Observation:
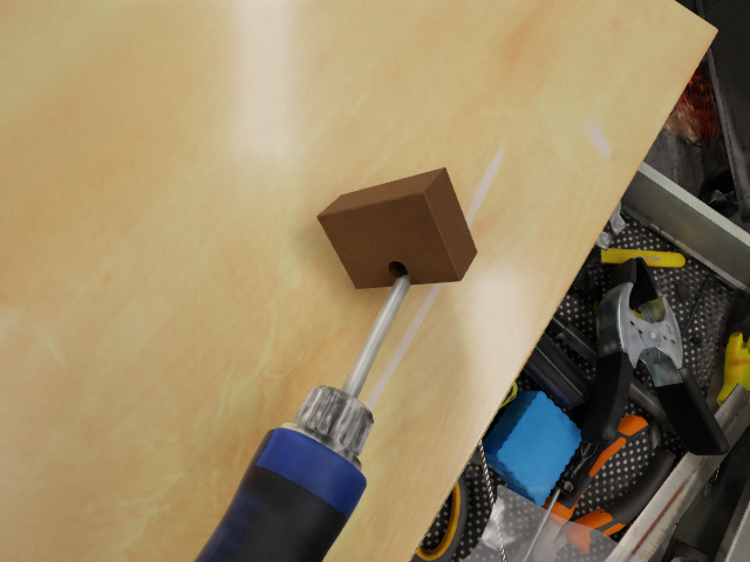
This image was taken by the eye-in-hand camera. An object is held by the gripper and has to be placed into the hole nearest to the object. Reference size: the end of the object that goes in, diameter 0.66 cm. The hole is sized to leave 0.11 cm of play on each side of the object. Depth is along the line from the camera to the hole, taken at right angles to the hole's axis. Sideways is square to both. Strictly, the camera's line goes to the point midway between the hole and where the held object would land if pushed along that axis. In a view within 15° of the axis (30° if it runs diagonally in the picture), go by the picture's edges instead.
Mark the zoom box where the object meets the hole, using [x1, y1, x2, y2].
[370, 250, 490, 370]
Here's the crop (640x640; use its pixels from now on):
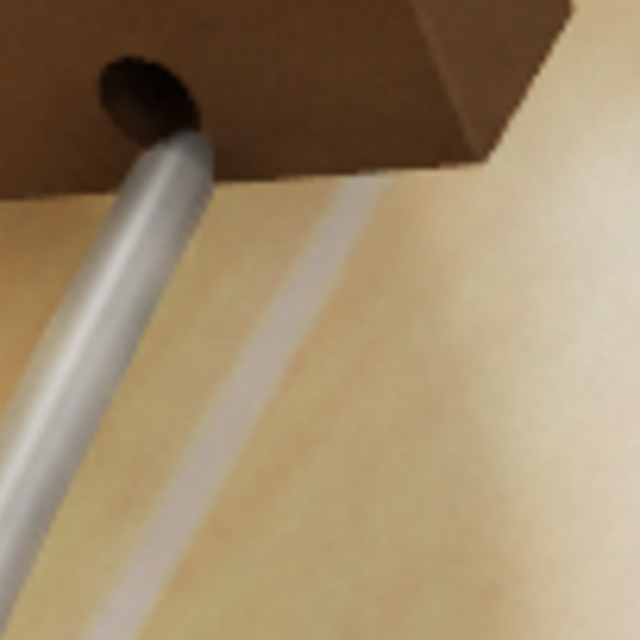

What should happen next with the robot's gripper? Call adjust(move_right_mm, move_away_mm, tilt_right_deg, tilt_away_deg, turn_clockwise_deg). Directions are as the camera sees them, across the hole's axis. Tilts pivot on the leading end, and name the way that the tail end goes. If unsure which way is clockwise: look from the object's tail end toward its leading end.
adjust(-4.5, 0.5, -7, -7, 0)

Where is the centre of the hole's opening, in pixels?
(148, 104)

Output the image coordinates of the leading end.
(193, 142)

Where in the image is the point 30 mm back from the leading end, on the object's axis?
(28, 452)

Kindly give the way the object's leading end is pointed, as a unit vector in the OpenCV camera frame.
[0.42, -0.72, 0.55]

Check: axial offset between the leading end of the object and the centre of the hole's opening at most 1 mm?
Yes

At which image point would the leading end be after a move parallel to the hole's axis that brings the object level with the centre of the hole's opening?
(198, 135)

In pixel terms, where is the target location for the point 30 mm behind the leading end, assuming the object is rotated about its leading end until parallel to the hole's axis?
(5, 401)

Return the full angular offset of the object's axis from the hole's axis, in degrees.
10°
